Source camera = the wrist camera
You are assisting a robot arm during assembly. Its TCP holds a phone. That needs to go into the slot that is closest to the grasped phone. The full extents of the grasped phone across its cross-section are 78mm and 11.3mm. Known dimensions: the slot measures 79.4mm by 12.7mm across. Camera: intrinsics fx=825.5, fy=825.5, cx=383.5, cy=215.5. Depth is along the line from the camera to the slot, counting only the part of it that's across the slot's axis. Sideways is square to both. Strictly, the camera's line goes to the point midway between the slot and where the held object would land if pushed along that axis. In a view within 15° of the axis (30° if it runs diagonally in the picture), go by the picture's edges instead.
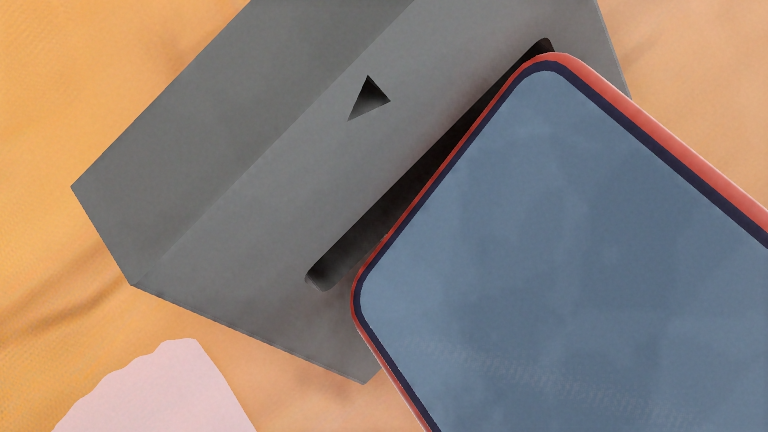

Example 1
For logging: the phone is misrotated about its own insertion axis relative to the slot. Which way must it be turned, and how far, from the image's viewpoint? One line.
clockwise 16 degrees

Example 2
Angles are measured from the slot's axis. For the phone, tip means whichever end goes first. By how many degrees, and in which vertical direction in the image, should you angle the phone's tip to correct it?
4° down

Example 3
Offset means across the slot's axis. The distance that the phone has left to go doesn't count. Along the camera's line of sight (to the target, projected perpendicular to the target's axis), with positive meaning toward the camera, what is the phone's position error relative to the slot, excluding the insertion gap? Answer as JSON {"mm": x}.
{"mm": 2.0}

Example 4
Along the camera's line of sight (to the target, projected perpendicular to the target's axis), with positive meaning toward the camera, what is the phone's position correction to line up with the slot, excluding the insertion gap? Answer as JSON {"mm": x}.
{"mm": -2.0}

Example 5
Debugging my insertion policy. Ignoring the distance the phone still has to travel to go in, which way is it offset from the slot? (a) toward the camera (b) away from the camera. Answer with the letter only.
a

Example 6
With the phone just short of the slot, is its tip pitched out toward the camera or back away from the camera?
Back away from the camera

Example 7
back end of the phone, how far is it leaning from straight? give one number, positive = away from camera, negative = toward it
-4°
